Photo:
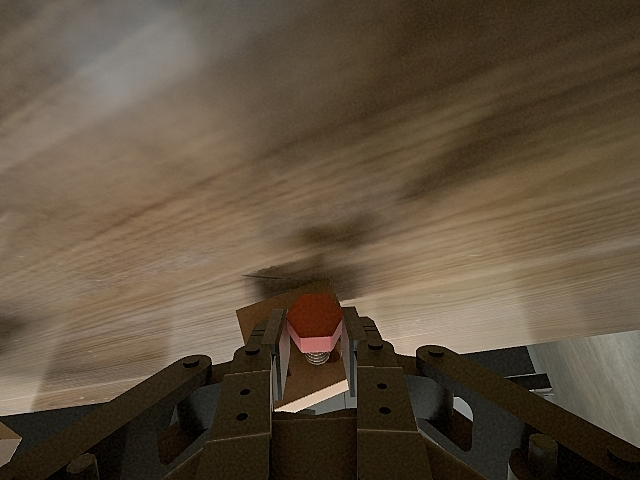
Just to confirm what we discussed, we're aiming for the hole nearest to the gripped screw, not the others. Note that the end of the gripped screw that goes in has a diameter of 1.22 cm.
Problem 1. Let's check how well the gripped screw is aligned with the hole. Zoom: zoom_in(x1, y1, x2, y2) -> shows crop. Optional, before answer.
zoom_in(270, 300, 370, 400)
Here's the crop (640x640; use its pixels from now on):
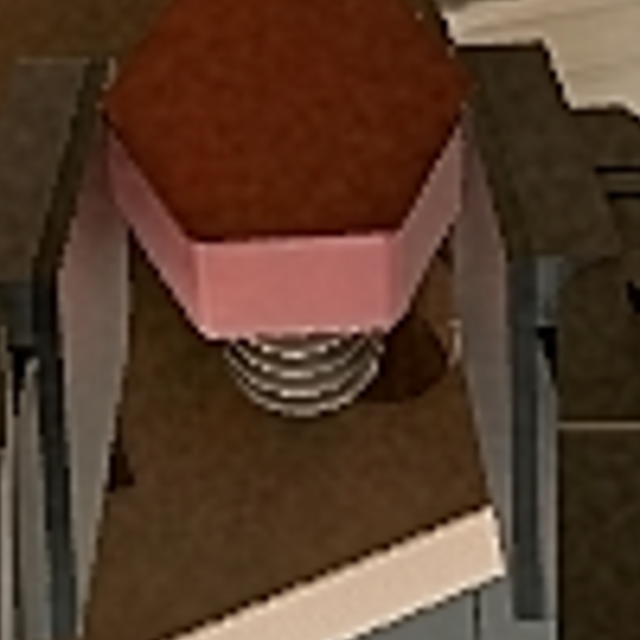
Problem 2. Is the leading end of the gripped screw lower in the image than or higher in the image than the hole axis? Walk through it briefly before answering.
Leading end at (303, 343), hole at (382, 317)
Gap along the axis ≈ 3.8 mm
Pushed straight in, it lands at (303, 354)
Its miss has a component of 37.7 px down in the image
Scale that way ≈ 12.99 px/mm
Offset = 37.7 / 12.99 = 2.9 mm
Answer: Lower
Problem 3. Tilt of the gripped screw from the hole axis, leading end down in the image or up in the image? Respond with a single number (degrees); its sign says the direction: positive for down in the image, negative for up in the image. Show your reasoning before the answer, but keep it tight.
Leading end at (303, 343)
30 mm back along its center line: (289, 123)
If it were straight, that would be at (303, 233)
The difference has a component of 113.9 px up in the image
At about 14.85 px/mm, that's 113.9 / 14.85 = 7.7 mm
Its rear end leans asin(7.7 / 30) = 15° that way, so its leading end points down in the image
Answer: 15
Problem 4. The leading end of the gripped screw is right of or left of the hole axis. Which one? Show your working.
Leading end at (303, 343), hole at (382, 317)
Gap along the axis ≈ 3.8 mm
Pushed straight in, it lands at (303, 354)
Its miss has a component of 79.5 px left
Scale that way ≈ 12.68 px/mm
Offset = 79.5 / 12.68 = 6.3 mm
Answer: Left
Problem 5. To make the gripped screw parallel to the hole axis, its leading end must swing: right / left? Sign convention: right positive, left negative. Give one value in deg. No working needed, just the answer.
-2
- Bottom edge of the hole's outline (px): (383, 404)
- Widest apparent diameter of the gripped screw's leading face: 158 px
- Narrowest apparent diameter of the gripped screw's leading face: 146 px
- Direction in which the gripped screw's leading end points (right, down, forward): [0.03, 0.72, 0.69]
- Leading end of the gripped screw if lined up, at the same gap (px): (384, 305)
